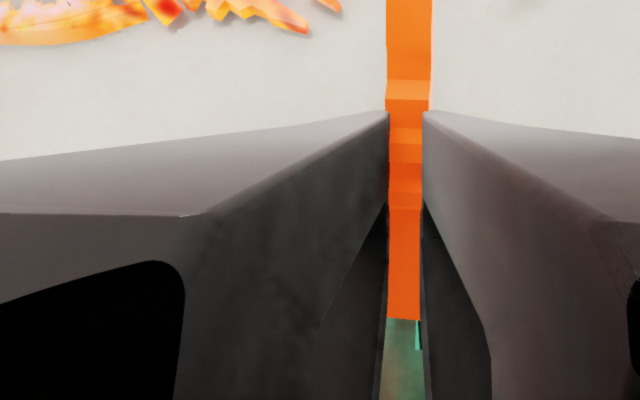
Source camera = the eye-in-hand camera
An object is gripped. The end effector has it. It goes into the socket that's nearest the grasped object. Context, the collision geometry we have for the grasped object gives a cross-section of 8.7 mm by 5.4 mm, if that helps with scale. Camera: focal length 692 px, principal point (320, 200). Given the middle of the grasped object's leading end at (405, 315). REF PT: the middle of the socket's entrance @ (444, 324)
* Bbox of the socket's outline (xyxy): [415, 302, 476, 349]
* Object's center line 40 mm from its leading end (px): (408, 40)
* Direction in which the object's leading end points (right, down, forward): [0.04, 0.90, 0.43]
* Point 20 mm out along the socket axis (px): (438, 200)
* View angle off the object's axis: 55°
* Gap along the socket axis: 2 mm
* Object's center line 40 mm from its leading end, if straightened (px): (384, 40)
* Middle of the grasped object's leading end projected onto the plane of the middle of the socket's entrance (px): (406, 326)
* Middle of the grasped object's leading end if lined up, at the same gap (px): (444, 313)
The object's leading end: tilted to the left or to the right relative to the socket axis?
Left
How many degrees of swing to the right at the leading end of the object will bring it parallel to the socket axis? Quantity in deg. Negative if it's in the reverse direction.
4
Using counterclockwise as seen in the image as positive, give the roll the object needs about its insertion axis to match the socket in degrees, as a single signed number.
6
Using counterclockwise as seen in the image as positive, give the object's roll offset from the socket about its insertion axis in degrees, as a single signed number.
-6
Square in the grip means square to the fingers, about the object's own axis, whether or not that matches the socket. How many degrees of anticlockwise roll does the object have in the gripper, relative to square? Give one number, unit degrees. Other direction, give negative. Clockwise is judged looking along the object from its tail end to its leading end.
-7
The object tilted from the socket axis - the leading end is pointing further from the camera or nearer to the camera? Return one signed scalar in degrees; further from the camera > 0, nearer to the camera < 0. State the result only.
1
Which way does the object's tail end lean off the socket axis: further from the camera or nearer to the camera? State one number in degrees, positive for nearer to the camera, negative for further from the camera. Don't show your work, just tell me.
1
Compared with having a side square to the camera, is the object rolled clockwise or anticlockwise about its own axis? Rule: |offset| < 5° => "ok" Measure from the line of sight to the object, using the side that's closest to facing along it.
Clockwise
